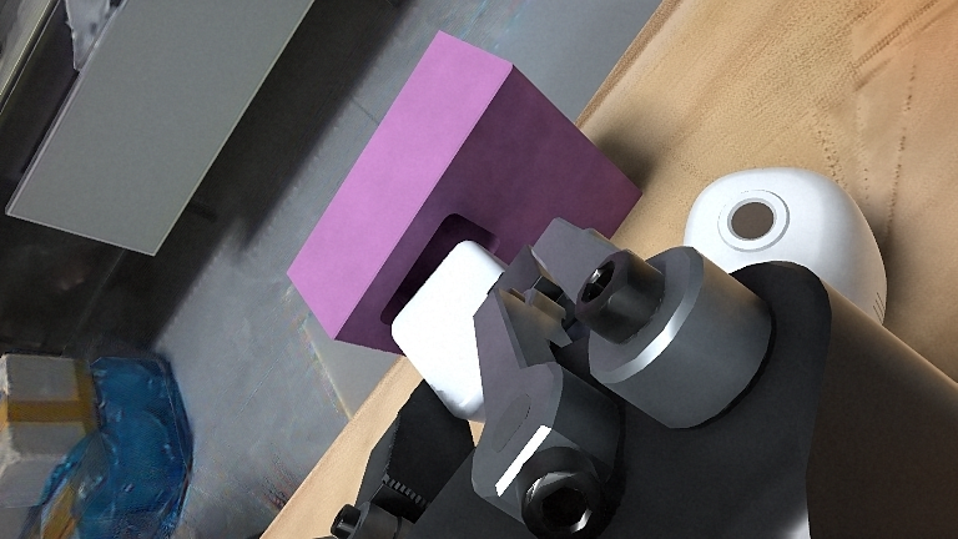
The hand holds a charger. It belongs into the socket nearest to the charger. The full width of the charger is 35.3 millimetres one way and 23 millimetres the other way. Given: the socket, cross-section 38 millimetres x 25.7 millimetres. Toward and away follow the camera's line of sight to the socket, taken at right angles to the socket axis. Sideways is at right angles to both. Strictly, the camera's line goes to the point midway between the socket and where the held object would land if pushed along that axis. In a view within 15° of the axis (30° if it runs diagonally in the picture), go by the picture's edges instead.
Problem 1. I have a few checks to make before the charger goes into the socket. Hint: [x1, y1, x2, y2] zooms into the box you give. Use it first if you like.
[280, 150, 550, 420]
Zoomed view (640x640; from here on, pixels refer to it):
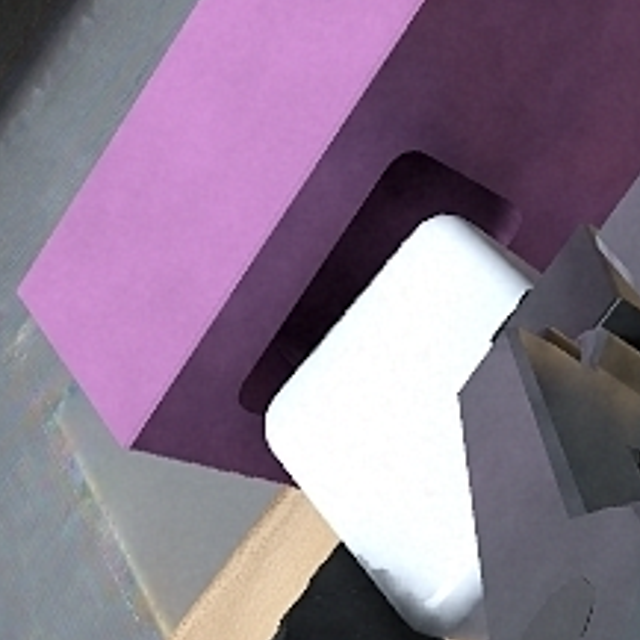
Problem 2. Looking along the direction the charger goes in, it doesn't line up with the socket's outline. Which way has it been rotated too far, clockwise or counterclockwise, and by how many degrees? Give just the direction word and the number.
clockwise 6
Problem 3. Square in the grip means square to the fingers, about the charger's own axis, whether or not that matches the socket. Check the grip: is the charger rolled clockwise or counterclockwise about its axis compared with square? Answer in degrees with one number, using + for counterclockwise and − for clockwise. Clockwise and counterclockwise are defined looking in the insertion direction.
-7
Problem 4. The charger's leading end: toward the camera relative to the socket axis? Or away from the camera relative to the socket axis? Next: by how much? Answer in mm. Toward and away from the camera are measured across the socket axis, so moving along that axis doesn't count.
away, 1 mm
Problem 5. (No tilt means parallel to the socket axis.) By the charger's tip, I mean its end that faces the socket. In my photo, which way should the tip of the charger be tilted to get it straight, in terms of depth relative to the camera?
Away from the camera
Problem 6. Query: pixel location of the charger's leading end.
(389, 335)
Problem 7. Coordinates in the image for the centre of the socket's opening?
(385, 305)
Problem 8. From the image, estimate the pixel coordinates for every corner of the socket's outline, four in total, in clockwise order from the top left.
(404, 141), (530, 212), (369, 446), (227, 405)
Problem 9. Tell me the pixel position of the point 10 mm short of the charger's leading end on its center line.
(434, 384)
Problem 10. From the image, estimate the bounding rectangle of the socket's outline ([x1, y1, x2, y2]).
[227, 141, 530, 446]
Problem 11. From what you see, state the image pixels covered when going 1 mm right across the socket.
8.1
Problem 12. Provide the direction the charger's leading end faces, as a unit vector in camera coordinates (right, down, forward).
[-0.58, -0.56, 0.60]
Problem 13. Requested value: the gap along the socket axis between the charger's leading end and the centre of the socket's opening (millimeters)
4 mm
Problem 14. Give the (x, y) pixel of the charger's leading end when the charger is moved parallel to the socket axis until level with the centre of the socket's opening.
(374, 320)
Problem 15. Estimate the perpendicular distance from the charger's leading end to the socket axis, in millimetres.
2 mm
